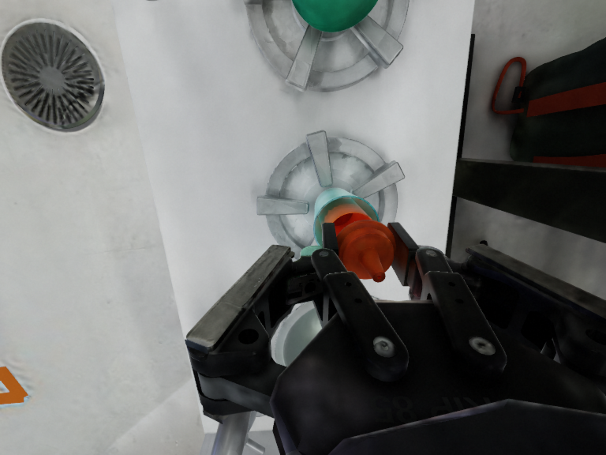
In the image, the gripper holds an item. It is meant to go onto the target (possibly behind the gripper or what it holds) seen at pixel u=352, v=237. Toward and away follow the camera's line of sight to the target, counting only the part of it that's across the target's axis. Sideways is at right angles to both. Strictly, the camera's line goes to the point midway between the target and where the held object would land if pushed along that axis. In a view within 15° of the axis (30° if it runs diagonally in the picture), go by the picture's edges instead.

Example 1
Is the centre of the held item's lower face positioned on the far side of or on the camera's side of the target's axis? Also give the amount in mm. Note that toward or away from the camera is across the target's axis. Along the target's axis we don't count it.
camera's side, 1.9 mm

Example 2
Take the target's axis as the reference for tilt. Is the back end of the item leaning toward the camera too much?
No

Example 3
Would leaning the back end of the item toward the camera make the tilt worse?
No
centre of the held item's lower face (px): (363, 248)
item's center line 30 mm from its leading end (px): (379, 277)
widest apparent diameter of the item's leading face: 63 px
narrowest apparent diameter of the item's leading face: 54 px
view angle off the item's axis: 30°
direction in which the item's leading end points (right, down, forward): [-0.04, -0.38, 0.93]
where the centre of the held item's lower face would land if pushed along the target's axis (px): (354, 233)
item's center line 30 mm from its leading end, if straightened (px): (378, 272)
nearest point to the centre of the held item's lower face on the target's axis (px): (361, 253)
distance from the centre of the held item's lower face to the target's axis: 3.1 mm
